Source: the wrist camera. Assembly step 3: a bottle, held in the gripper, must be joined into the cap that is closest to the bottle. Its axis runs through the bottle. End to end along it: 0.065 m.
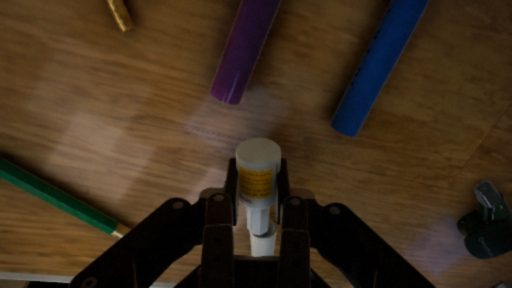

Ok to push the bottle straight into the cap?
No. Tilt the bottle's back end 5° away from the camera, pivoting on its leading end. Shift the bottle 3.5 mm right and 7.0 mm away from the camera. Then guide it straight in.

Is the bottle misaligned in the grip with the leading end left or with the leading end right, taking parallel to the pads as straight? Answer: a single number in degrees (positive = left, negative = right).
0
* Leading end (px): [258, 226]
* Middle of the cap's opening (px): [263, 227]
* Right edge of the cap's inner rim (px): [274, 228]
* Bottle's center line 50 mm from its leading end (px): [258, 169]
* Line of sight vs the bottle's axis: 40°
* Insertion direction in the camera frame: [0.00, 0.86, 0.51]
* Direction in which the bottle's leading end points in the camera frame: [0.00, 0.81, 0.58]
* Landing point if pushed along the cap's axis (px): [258, 235]
